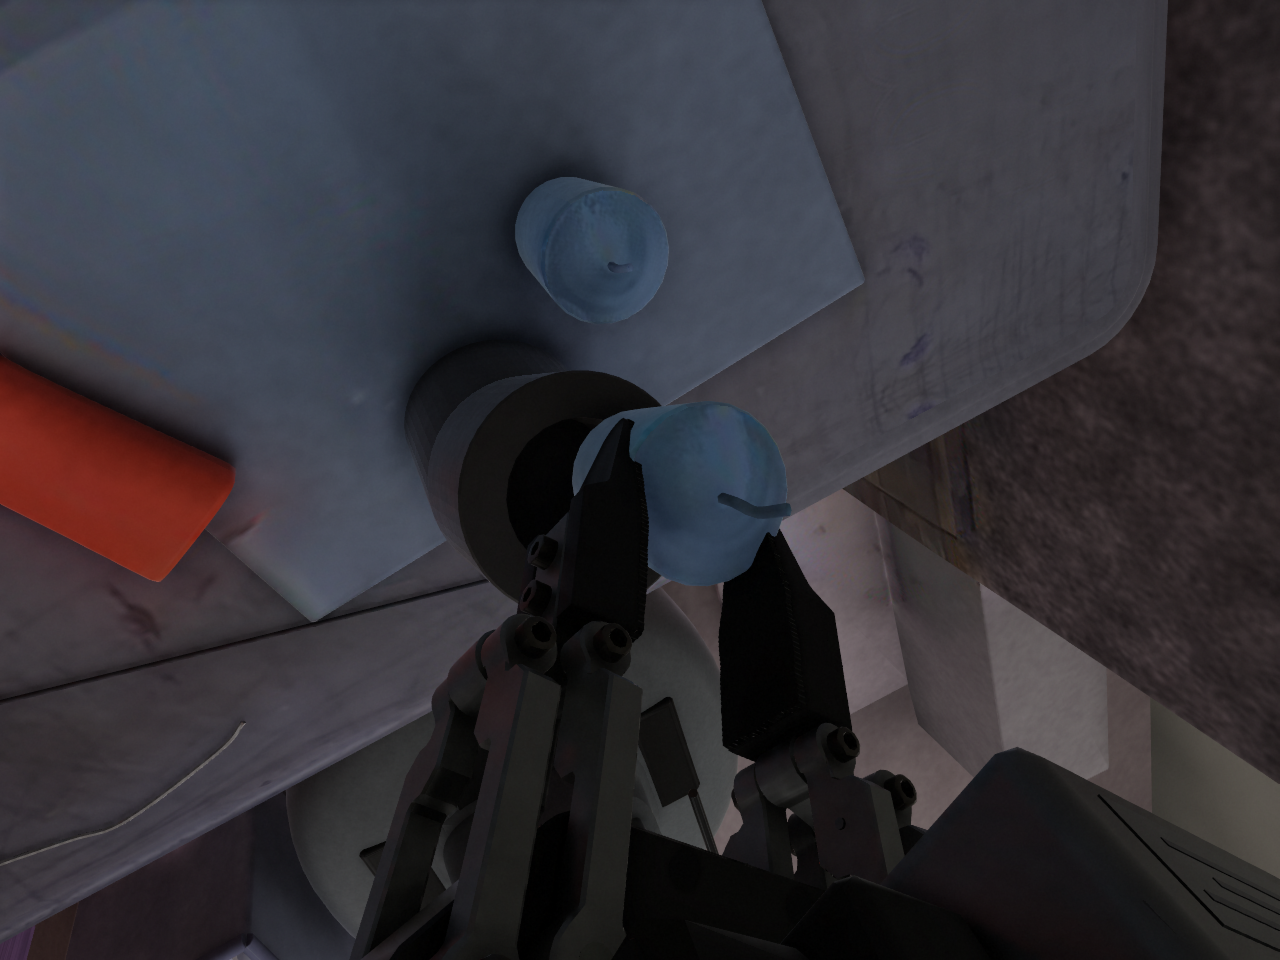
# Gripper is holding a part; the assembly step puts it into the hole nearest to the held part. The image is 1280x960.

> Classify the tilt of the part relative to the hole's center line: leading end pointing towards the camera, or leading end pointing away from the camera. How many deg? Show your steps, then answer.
Leading end at (634, 477)
50 mm back along its center line: (732, 500)
If it were straight, that would be at (731, 499)
The difference has a component of 0.7 px away from the camera
At about 4.53 px/mm, that's 0.7 / 4.53 = 0.2 mm
Its tail end leans asin(0.2 / 50) = 0° that way
So: 0 degrees
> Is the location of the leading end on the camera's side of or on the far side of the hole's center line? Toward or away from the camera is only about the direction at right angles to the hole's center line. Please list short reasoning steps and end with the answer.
Leading end at (634, 477), hole at (583, 495)
Gap along the axis ≈ 3.7 mm
Pushed straight in, it lands at (628, 476)
Its miss has a component of 38.4 px away from the camera
Scale that way ≈ 3.75 px/mm
Offset = 38.4 / 3.75 = 10.2 mm
So: far side
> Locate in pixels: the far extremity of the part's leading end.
(691, 493)
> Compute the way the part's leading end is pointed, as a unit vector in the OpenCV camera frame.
[-0.39, -0.09, 0.92]
